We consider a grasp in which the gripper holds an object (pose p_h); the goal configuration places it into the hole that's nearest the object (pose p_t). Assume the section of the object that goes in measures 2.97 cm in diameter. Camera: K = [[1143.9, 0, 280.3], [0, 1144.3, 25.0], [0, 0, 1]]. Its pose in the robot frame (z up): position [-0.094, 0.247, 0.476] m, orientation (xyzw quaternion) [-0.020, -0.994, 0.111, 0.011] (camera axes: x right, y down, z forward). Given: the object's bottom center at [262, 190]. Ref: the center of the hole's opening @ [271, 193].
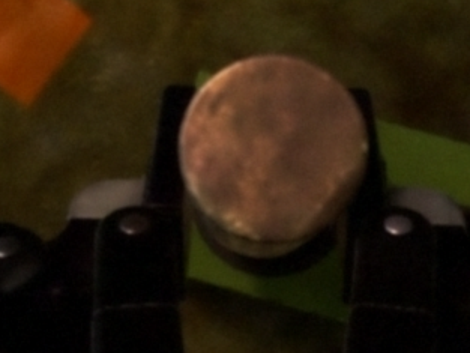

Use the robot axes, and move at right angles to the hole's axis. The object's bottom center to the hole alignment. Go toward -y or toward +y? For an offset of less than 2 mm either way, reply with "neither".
neither
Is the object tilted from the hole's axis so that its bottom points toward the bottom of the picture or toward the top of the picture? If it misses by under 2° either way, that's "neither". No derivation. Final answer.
neither
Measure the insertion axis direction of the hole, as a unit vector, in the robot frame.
[0.00, 0.00, -1.00]
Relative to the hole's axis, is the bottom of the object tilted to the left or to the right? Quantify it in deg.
0.9° left
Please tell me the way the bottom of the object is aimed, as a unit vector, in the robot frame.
[0.02, 0.01, -1.00]
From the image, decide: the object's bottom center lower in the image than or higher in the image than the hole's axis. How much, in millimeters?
1 mm higher
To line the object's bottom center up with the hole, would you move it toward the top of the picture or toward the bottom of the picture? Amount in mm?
1 mm down
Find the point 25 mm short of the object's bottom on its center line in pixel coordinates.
[265, 179]
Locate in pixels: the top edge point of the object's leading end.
[263, 123]
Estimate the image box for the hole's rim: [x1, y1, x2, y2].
[202, 125, 340, 263]
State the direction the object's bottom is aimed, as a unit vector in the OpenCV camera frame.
[-0.03, 0.23, 0.97]
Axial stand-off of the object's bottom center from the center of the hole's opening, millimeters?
Unclear from nearly end-on: roughly 0 to 11 mm. A look from the side would help.
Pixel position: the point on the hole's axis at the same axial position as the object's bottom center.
[271, 192]
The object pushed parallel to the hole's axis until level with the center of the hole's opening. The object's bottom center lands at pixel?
[262, 191]
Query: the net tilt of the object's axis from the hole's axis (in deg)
1.0
